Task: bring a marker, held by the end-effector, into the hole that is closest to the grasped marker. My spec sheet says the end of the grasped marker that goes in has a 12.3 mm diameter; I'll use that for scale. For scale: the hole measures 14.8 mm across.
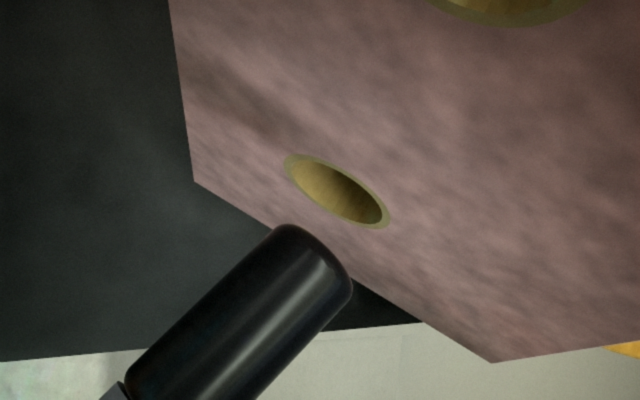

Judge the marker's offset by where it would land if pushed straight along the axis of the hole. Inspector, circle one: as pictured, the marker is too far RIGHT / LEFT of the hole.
Right

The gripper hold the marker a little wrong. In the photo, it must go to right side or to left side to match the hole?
Left side

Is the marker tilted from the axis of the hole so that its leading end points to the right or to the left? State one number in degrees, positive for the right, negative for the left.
+13

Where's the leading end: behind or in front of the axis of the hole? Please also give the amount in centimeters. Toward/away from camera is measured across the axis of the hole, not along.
1.0 cm in front
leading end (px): (321, 254)
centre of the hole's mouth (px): (335, 193)
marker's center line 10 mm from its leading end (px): (262, 314)
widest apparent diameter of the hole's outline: 105 px
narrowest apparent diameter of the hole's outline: 38 px
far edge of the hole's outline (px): (327, 208)
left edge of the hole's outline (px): (291, 165)
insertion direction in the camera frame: [0.50, -0.80, 0.34]
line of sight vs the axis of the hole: 69°
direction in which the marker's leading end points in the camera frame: [0.68, -0.66, 0.30]
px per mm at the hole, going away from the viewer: 2.5
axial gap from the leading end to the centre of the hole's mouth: 1.2 cm
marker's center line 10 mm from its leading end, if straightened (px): (277, 326)
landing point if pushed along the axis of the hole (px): (366, 179)
